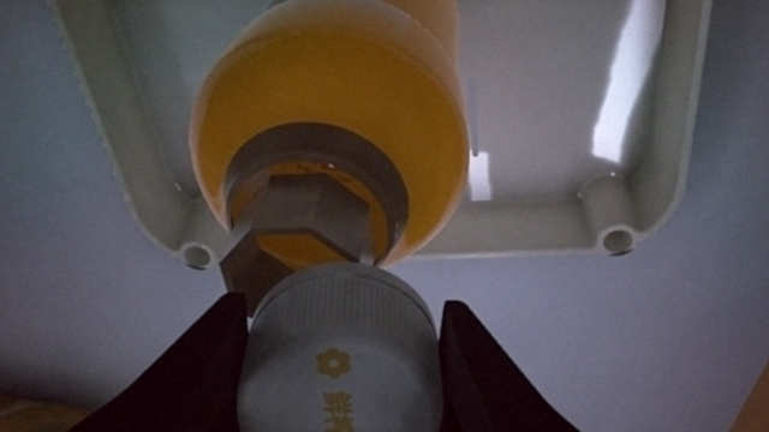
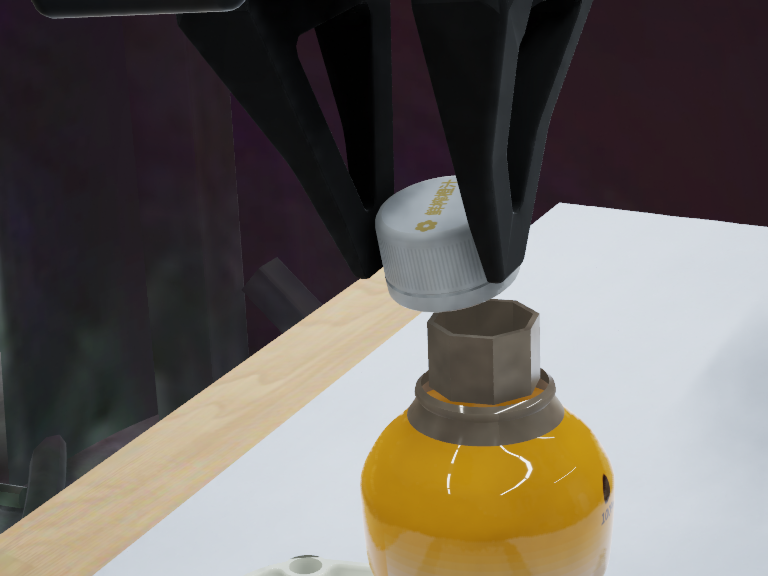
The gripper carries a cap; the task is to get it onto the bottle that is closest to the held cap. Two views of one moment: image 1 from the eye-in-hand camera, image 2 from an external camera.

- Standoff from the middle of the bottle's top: 6.6 mm

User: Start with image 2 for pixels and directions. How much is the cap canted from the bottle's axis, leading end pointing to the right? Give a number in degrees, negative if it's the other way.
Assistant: 9.6

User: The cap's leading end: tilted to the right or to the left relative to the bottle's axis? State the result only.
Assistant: Right
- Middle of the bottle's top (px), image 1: (293, 284)
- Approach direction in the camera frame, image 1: [0.09, -0.59, 0.80]
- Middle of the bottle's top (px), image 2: (483, 317)

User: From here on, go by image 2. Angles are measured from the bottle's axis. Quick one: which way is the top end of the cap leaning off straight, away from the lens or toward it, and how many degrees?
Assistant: Toward the lens, 9.1°

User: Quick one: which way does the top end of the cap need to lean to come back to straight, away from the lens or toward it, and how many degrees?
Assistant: Away from the lens, 9.1°
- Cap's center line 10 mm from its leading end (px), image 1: (341, 379)
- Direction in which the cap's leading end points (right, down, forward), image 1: [-0.02, -0.42, 0.91]
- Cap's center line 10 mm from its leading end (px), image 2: (445, 239)
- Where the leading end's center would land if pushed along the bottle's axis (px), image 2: (454, 303)
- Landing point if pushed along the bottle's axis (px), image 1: (348, 315)

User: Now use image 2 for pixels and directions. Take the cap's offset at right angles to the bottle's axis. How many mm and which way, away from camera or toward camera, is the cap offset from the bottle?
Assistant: 9.2 mm away from the camera.
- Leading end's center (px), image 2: (454, 277)
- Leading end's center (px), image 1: (343, 342)
